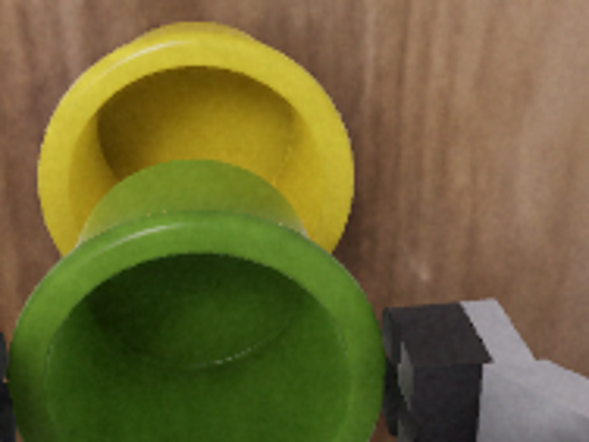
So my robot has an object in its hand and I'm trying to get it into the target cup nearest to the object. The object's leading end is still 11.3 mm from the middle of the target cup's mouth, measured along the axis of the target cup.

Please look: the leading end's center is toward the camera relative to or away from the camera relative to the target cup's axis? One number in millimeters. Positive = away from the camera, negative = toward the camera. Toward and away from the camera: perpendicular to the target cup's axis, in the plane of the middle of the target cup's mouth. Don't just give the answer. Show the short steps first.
Leading end at (193, 267), target cup at (196, 191)
Gap along the axis ≈ 11.3 mm
Pushed straight in, it lands at (193, 237)
Its miss has a component of 46.7 px away from the camera
Scale that way ≈ 5.2 px/mm
Offset = 46.7 / 5.2 = 9.0 mm
Answer: 9.0
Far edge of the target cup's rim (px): (198, 304)
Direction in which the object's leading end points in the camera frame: [-0.04, -0.41, 0.91]
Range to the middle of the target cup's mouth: 17.4 cm
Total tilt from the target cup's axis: 1 degree
